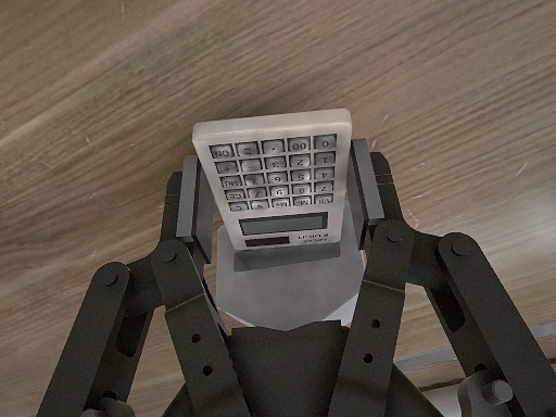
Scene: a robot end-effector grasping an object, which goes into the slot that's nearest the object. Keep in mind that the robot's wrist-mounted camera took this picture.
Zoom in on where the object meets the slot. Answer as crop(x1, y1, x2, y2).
crop(110, 20, 410, 320)
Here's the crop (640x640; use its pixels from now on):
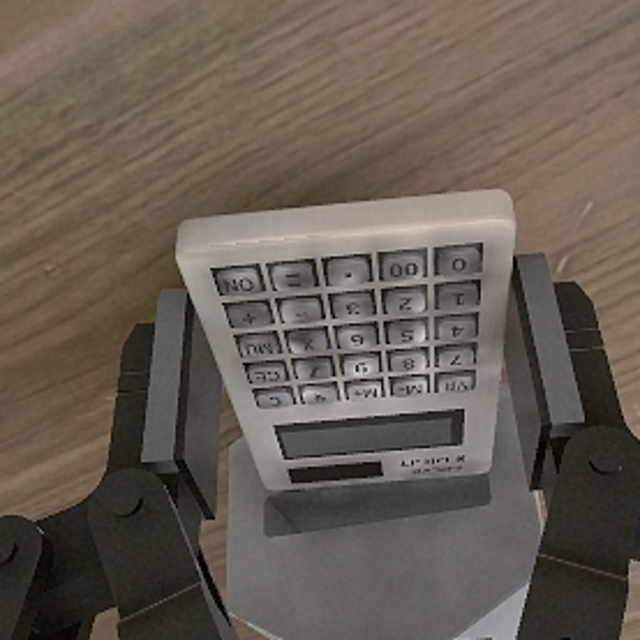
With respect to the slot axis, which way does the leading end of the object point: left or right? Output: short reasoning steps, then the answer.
Leading end at [376, 469]
50 mm back along its center line: [359, 351]
If it were straight, that would be at [314, 369]
The difference has a component of 43.9 px right
At about 4.96 px/mm, that's 43.9 / 4.96 = 8.9 mm
Its tail end leans asin(8.9 / 50) = 10° that way, so its leading end points left
So: left
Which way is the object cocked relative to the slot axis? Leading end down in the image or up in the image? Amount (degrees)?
down, 4°
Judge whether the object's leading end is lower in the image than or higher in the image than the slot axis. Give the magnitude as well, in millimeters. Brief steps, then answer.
Leading end at [376, 469], slot at [373, 500]
Gap along the axis ≈ 7.8 mm
Pushed straight in, it lands at [384, 482]
Its miss has a component of 17.8 px up in the image
Scale that way ≈ 3.68 px/mm
Offset = 17.8 / 3.68 = 4.8 mm
So: higher, 4.8 mm
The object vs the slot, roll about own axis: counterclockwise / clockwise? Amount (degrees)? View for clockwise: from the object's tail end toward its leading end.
0°
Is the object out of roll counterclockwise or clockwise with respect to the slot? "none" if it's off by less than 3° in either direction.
none
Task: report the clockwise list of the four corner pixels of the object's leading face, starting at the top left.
[267, 465], [485, 446], [489, 474], [266, 493]
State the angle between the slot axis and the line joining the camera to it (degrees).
26°
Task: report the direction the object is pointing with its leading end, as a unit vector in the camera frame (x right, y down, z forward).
[0.08, 0.53, 0.84]
